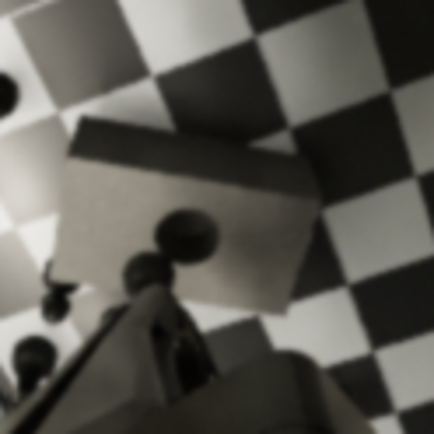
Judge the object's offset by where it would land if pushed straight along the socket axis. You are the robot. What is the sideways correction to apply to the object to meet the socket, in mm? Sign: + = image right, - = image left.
+8.9 mm

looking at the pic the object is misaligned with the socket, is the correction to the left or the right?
to the right

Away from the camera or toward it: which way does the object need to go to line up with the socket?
toward

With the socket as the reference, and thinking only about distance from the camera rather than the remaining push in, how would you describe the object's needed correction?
Closer to the camera
